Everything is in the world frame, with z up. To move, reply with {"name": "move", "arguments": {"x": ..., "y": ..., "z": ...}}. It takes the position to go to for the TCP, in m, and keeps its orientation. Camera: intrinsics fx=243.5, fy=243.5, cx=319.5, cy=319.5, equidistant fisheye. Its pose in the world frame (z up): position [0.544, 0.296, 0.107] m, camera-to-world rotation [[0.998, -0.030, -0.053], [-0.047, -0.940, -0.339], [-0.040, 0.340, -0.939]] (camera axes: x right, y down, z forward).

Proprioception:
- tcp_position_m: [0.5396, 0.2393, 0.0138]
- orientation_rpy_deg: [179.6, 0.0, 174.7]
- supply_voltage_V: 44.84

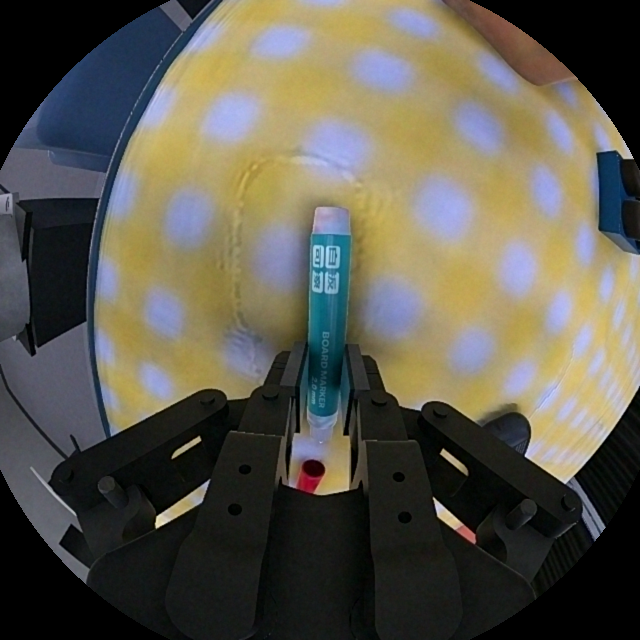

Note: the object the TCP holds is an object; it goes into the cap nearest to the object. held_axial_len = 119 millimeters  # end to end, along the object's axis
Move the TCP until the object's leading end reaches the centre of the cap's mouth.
{"name": "move", "arguments": {"x": 0.5335, "y": 0.2082, "z": 0.0111}}
